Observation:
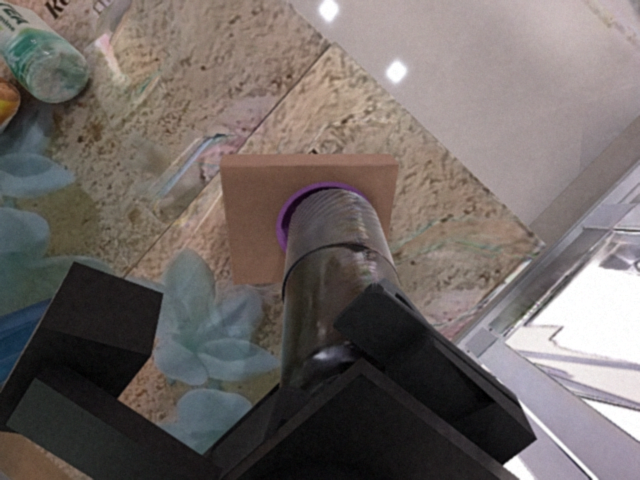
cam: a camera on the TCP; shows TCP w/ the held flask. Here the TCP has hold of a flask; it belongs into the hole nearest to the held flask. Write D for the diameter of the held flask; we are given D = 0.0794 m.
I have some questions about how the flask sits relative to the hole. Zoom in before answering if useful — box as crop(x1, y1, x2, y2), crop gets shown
crop(160, 120, 520, 480)
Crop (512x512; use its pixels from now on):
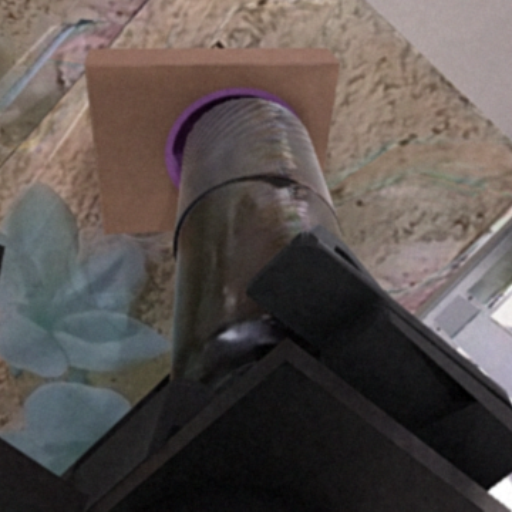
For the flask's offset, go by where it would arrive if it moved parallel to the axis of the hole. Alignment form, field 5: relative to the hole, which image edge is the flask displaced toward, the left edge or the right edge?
Right edge
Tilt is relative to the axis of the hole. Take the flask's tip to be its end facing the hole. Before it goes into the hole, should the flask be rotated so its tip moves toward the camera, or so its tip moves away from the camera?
It should be rotated so its tip moves toward the camera.
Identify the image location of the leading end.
(248, 159)
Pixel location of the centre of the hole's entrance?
(236, 154)
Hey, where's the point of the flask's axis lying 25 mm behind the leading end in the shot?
(250, 178)
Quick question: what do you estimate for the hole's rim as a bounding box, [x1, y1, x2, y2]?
[172, 94, 299, 206]
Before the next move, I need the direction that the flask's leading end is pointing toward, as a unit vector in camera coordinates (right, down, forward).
[-0.02, -0.46, 0.89]
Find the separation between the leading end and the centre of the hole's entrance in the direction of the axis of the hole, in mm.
8
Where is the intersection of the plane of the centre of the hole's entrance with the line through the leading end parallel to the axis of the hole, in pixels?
(246, 152)
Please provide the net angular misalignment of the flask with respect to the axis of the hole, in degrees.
7
